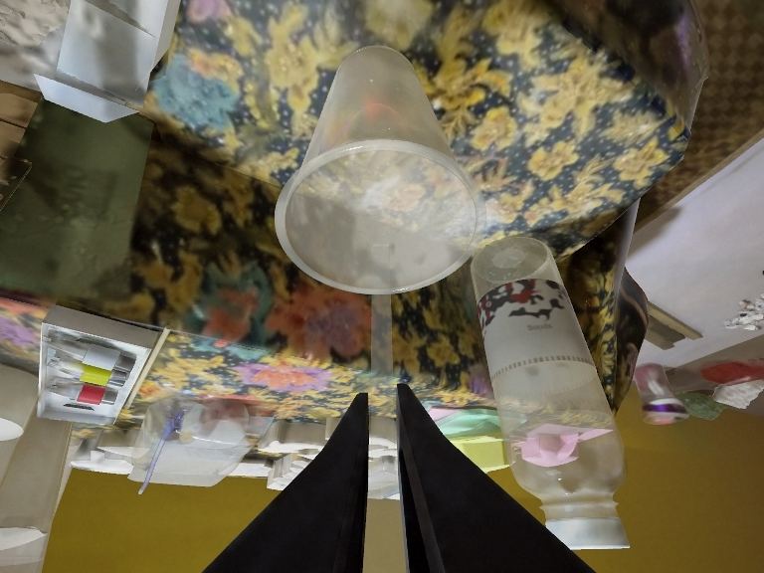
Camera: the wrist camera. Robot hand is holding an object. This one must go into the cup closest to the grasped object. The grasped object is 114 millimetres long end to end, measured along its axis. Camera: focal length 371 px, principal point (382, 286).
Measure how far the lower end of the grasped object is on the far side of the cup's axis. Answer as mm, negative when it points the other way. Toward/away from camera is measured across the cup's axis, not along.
+3.0
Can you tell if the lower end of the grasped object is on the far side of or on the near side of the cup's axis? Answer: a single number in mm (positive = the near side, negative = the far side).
-3.0
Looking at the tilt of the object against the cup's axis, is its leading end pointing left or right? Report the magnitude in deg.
right, 1°
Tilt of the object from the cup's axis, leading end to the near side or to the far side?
near side
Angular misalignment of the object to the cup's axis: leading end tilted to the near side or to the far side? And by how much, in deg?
near side, 5°
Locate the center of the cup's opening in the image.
(381, 235)
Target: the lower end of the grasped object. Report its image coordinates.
(380, 244)
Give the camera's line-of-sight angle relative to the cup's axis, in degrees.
45°
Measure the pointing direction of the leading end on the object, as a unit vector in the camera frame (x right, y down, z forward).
[-0.01, -0.85, 0.52]
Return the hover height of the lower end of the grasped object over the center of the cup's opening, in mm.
1.8 mm
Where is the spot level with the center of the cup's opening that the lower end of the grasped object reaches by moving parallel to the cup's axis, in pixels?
(380, 240)
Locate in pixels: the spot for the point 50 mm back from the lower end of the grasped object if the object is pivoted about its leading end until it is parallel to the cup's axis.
(384, 357)
